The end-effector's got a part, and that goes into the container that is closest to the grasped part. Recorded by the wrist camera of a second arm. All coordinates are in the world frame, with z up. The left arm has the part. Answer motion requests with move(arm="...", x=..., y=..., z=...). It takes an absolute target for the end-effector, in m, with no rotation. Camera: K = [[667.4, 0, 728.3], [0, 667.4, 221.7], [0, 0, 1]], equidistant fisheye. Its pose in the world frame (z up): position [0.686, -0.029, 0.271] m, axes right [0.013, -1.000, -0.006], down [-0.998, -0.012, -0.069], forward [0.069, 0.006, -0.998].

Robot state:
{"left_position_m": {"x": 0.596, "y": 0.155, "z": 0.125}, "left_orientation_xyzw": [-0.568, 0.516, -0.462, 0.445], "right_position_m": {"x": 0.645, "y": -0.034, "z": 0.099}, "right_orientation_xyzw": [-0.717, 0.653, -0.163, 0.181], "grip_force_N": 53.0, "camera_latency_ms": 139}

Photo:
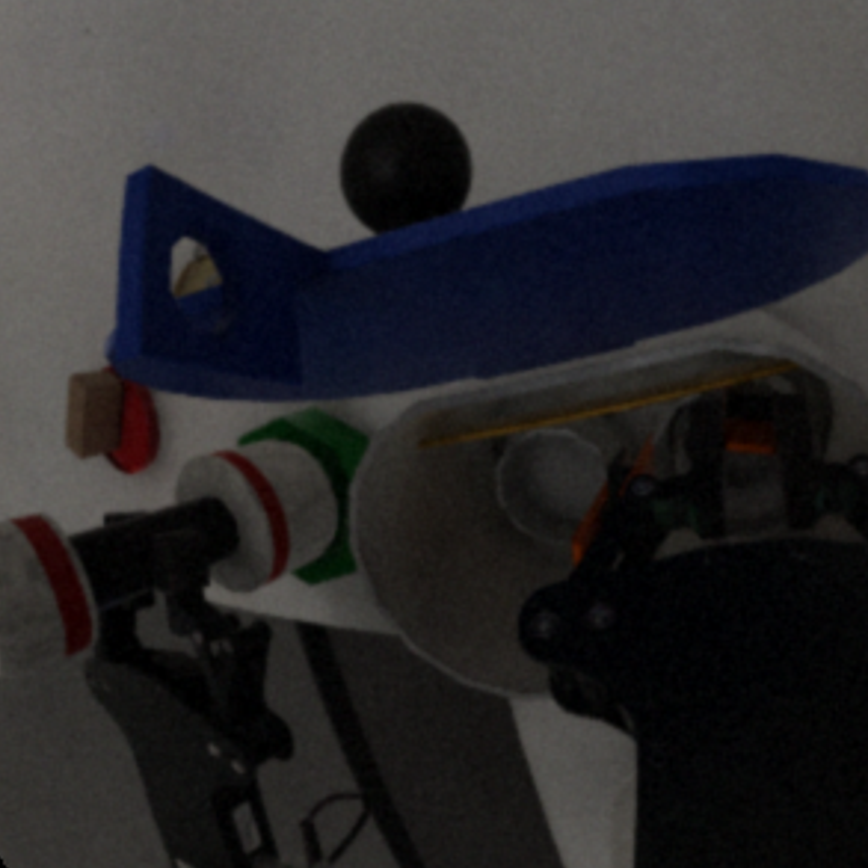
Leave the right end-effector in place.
move(arm="right", x=0.645, y=-0.034, z=0.099)
